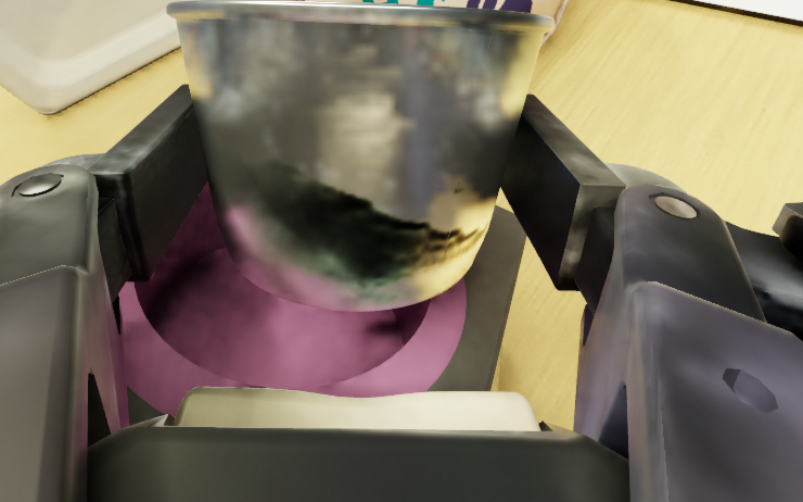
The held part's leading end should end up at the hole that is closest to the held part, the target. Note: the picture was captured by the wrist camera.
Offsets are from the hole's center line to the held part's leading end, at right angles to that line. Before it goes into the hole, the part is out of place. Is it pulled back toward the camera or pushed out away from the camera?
Pulled back
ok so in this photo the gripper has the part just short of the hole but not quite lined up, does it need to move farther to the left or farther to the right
farther to the left
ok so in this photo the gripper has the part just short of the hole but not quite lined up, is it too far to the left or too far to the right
too far to the right
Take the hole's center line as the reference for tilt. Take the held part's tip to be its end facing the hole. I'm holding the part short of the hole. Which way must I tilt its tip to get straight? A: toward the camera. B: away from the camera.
B
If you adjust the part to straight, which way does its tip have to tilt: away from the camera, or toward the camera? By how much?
Away from the camera, 11.3 degrees
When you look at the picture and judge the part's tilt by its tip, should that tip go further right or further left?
The tip should go further left.
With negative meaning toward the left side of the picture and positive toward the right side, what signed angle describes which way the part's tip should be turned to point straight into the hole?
-9.2°
